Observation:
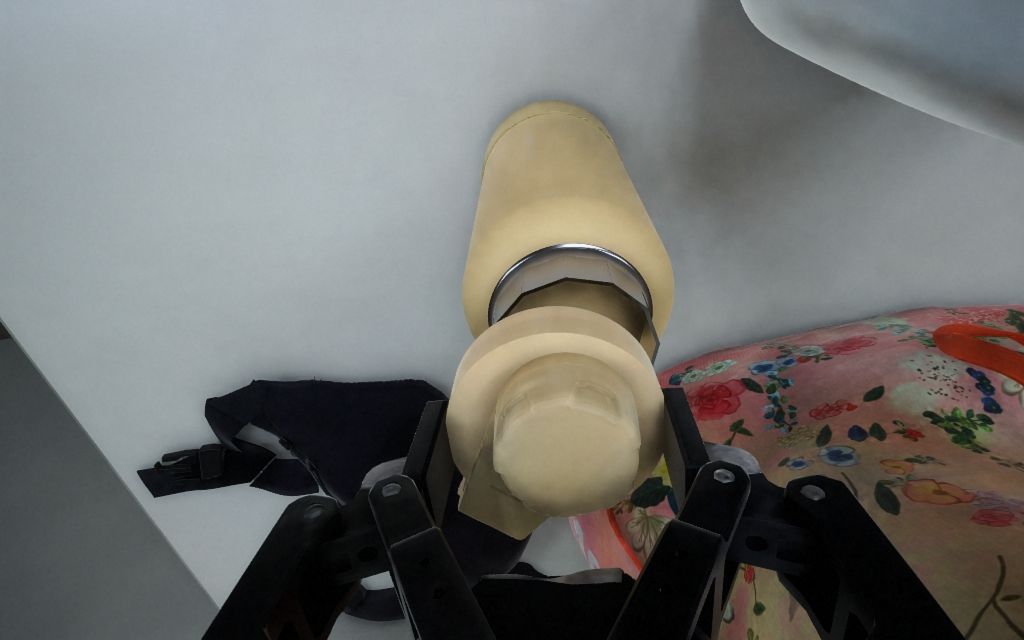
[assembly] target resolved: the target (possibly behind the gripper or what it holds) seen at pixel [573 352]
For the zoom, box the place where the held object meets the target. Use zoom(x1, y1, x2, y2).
zoom(370, 200, 750, 580)
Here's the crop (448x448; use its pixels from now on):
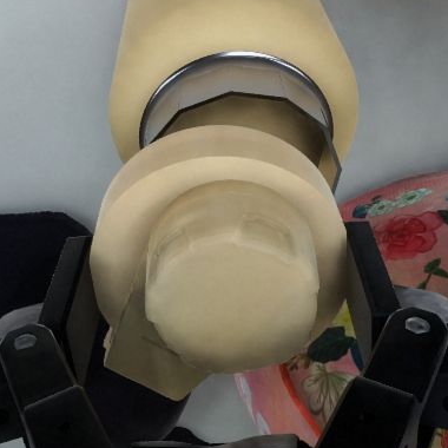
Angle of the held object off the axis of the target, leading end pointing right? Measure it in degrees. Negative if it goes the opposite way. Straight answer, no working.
+0.1
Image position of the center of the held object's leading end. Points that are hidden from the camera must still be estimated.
x=216, y=233
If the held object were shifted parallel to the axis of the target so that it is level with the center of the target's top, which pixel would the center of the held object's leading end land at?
x=214, y=189
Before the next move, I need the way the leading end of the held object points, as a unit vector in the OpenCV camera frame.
[0.04, -0.42, 0.91]
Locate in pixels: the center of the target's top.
x=239, y=180
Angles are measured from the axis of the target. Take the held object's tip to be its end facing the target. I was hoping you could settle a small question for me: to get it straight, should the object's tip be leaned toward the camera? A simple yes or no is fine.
Yes
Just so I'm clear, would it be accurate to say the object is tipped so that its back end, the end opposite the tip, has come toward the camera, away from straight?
Yes
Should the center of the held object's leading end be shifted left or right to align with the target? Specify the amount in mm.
8 mm right
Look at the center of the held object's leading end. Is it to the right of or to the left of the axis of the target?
Left
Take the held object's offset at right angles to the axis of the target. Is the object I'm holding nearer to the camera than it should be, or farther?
It's farther than it should be.
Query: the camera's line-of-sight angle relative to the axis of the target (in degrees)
34.8
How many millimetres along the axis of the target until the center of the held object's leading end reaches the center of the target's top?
22 mm
